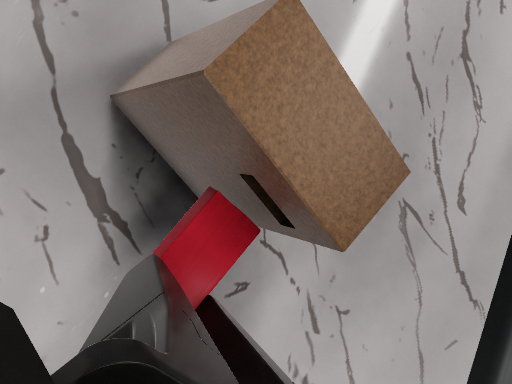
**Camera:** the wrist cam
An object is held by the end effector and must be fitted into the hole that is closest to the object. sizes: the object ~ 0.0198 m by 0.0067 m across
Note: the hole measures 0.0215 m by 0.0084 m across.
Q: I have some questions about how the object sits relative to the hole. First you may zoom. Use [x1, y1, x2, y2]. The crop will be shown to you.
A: [140, 130, 350, 340]
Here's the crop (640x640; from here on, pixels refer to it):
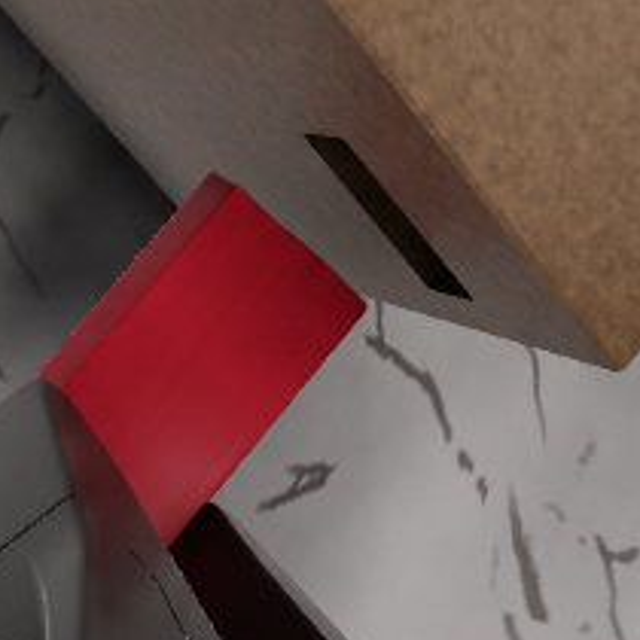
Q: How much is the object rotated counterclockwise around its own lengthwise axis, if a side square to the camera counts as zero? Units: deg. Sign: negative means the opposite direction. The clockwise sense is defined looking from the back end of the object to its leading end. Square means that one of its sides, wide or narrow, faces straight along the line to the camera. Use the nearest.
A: -29
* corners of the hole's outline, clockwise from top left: (300, 132), (343, 138), (475, 302), (429, 289)
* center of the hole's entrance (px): (388, 217)
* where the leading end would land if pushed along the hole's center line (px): (337, 189)
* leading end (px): (293, 236)
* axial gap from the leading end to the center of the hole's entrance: 6.5 mm
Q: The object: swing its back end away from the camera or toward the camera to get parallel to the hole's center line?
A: toward
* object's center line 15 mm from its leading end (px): (192, 358)
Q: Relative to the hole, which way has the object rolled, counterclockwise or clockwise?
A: clockwise
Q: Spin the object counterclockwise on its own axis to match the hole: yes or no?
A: yes
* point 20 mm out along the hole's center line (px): (245, 372)
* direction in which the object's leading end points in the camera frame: [0.63, -0.76, 0.12]
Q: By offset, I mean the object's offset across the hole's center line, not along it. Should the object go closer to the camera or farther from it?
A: Closer
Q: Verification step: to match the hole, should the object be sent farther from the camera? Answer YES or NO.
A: NO
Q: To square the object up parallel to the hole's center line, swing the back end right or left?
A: left
